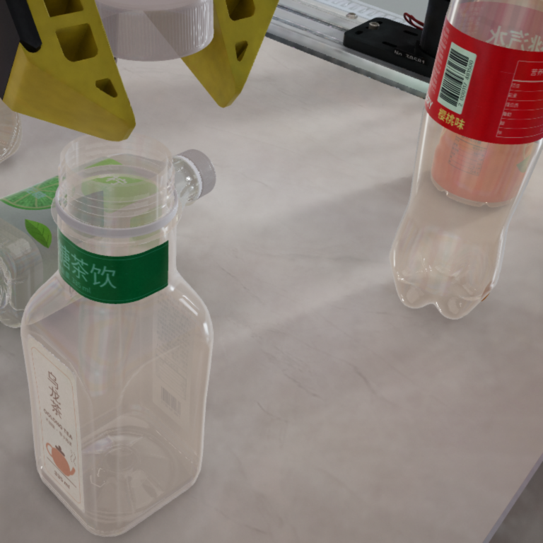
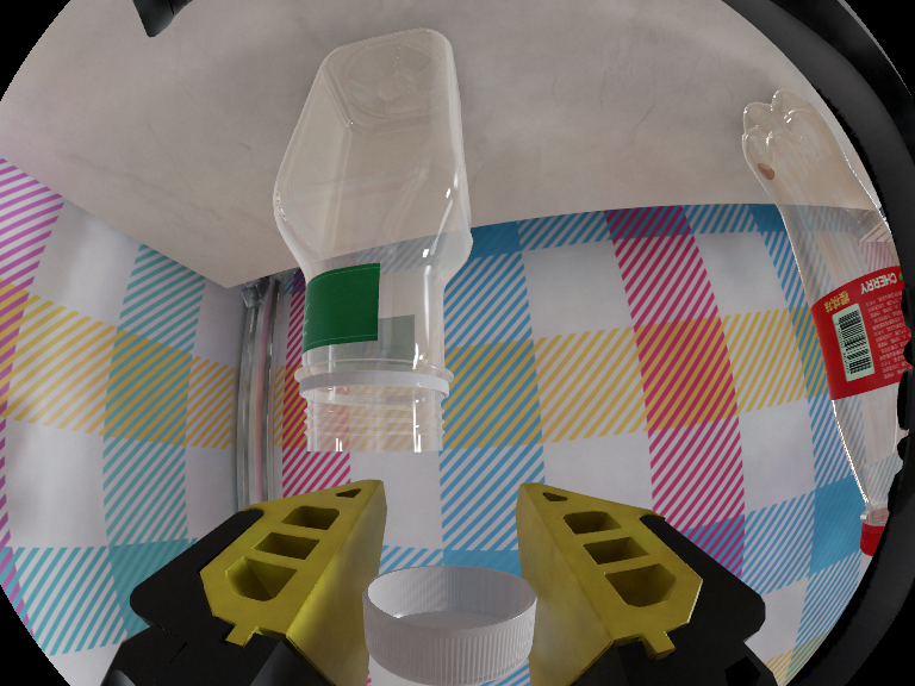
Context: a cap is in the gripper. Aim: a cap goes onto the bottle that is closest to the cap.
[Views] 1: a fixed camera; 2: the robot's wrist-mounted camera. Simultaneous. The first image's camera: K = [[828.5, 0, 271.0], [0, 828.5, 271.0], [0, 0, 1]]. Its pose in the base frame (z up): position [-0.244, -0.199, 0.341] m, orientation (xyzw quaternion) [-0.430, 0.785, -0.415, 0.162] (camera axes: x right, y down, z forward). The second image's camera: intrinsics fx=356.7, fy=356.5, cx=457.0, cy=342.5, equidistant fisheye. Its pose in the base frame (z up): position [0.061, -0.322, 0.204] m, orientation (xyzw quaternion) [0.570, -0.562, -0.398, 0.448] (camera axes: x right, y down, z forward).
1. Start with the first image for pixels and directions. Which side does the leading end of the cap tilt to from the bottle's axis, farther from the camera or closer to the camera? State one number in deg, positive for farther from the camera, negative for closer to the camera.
2
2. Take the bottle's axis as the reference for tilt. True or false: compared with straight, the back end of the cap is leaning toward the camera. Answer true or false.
true
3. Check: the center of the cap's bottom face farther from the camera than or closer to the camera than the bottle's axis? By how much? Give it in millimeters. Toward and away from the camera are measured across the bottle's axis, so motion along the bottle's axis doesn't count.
Farther, 18.2 mm
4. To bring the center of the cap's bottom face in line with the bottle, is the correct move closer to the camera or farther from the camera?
Closer
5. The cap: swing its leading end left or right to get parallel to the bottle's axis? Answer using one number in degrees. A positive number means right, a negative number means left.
-4
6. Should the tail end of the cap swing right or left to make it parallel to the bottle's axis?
Right
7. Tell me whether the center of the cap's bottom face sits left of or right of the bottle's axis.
Right
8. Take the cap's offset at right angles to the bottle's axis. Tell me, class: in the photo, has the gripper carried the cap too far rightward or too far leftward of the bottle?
It has carried it too far rightward.
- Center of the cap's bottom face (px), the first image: (149, 33)
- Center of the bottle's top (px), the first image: (116, 157)
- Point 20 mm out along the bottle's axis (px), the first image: (116, 100)
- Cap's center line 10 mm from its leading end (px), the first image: (147, 2)
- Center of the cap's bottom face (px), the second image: (449, 590)
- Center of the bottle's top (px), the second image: (375, 451)
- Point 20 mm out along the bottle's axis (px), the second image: (378, 525)
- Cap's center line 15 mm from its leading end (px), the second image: (448, 641)
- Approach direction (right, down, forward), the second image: [-0.05, -0.96, 0.28]
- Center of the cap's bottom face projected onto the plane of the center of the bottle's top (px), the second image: (442, 451)
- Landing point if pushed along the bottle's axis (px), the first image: (148, 131)
